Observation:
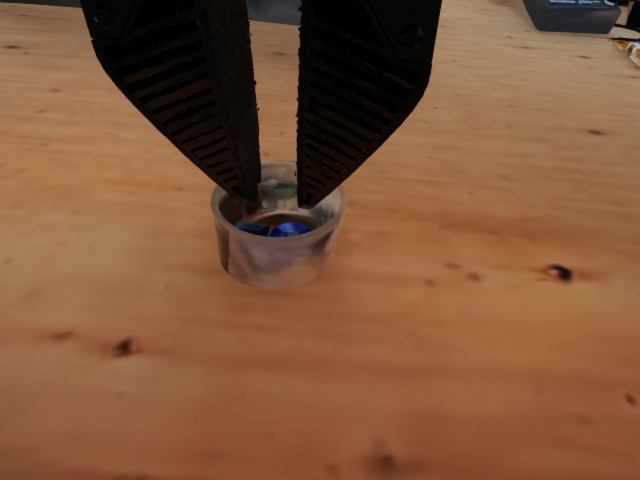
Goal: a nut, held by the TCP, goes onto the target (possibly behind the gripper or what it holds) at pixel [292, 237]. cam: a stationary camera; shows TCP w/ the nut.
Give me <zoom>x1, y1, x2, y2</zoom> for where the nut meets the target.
<zoom>220, 160, 360, 300</zoom>
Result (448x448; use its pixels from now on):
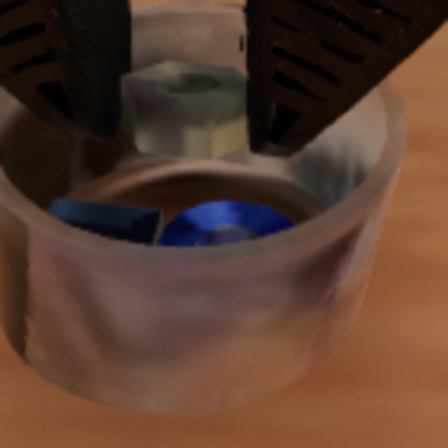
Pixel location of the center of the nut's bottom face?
(188, 134)
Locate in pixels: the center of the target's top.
(232, 249)
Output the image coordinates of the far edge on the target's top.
(231, 200)
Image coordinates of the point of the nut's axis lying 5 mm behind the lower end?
(189, 83)
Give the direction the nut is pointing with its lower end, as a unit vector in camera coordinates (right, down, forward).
[-0.06, 0.89, 0.44]
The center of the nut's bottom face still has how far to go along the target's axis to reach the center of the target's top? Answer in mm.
18.9 mm
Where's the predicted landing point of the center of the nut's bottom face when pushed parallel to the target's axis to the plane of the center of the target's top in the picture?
(189, 279)
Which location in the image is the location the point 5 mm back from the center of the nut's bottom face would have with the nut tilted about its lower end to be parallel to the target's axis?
(188, 90)
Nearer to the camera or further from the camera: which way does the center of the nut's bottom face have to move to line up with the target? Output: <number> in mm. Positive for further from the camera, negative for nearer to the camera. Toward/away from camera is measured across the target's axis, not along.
4.7
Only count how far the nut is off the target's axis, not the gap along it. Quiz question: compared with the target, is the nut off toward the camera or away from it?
Toward it
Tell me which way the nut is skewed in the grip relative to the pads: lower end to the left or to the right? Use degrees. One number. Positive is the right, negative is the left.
0
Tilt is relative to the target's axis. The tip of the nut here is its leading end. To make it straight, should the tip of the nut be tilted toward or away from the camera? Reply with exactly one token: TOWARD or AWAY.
AWAY
